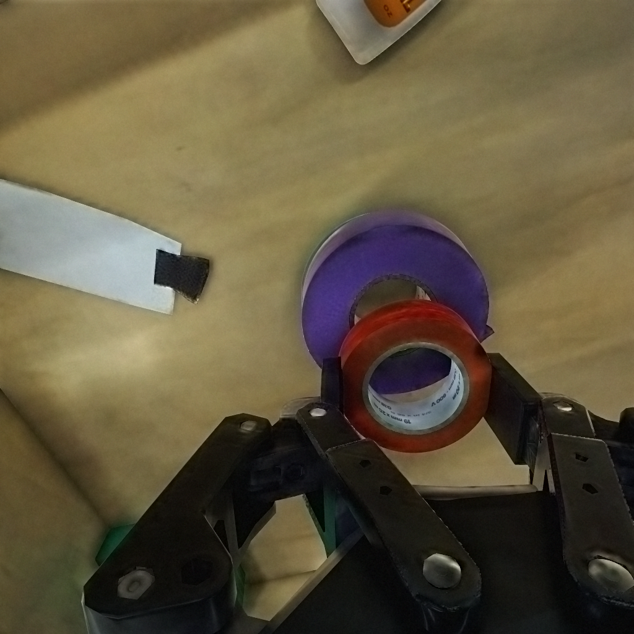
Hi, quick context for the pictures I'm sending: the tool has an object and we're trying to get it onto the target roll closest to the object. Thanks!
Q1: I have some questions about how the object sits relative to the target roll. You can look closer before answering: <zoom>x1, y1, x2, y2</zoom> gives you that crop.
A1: <zoom>220, 140, 590, 510</zoom>
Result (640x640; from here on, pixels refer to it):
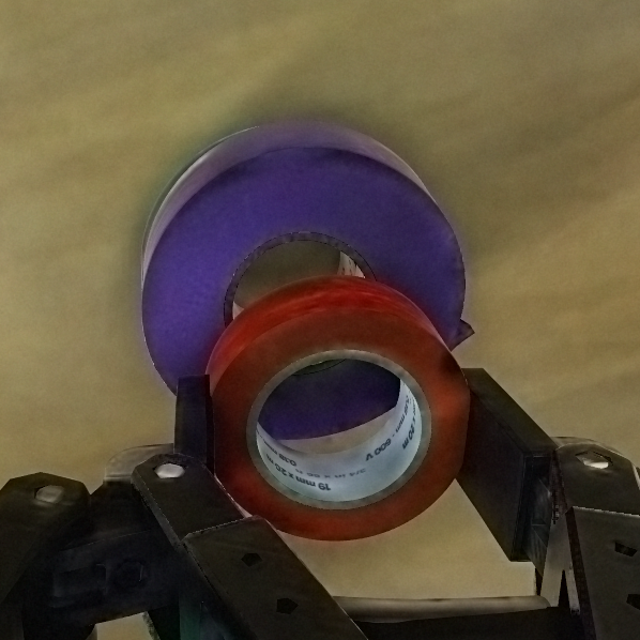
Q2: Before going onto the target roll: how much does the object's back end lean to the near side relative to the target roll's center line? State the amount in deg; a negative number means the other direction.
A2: 6
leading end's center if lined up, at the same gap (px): (306, 326)
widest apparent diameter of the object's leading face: 246 px
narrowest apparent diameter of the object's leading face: 215 px
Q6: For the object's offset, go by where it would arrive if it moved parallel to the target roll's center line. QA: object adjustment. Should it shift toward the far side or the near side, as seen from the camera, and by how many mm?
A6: Near side, 15.9 mm
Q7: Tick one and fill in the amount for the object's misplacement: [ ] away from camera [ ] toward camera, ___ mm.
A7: Away from camera, 15.9 mm
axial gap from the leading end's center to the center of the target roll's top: 9.0 mm
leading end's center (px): (324, 388)
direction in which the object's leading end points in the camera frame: [0.03, -0.33, 0.94]
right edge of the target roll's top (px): (465, 258)
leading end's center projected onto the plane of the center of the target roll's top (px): (317, 368)
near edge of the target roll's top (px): (253, 155)
